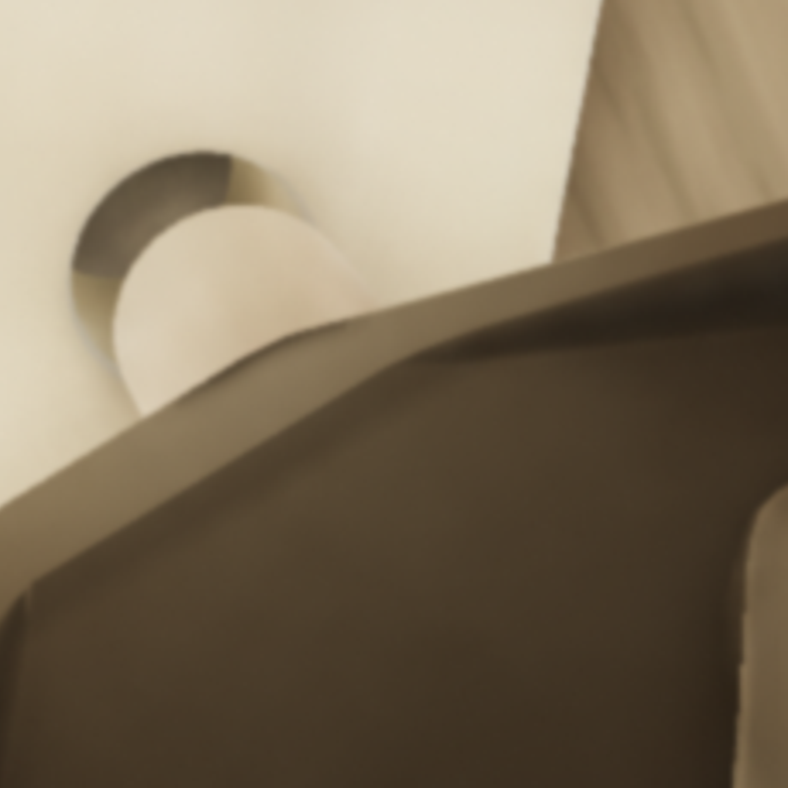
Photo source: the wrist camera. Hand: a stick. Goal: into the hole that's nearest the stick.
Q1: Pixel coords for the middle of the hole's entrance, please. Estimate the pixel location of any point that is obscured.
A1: (198, 277)

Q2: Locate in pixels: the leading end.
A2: (234, 322)

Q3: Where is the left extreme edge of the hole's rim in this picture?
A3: (72, 291)

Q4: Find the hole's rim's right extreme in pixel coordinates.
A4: (321, 264)

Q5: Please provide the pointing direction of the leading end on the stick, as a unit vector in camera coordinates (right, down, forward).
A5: [-0.24, -0.32, 0.92]

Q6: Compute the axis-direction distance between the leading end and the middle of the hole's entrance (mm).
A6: 4.5

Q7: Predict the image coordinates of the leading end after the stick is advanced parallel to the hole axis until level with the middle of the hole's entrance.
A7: (204, 281)

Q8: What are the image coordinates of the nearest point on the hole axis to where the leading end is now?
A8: (228, 319)

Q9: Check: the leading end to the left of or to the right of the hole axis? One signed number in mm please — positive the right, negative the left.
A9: +0.2

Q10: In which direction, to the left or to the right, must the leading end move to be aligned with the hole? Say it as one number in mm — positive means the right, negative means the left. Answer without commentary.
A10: -0.2

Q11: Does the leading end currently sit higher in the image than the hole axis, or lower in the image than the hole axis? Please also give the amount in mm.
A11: 0.2 mm lower

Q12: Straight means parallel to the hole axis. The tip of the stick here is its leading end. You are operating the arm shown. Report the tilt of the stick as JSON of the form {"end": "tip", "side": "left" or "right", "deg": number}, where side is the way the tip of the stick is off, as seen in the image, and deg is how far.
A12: {"end": "tip", "side": "right", "deg": 3}

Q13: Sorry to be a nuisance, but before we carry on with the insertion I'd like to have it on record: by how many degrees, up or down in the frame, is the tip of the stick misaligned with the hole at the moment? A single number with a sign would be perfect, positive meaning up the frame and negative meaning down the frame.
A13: -4°

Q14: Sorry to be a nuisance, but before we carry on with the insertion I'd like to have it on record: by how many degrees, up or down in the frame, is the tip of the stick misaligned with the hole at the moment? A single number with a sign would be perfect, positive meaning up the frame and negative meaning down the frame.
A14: -4°

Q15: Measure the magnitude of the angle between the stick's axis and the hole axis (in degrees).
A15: 5
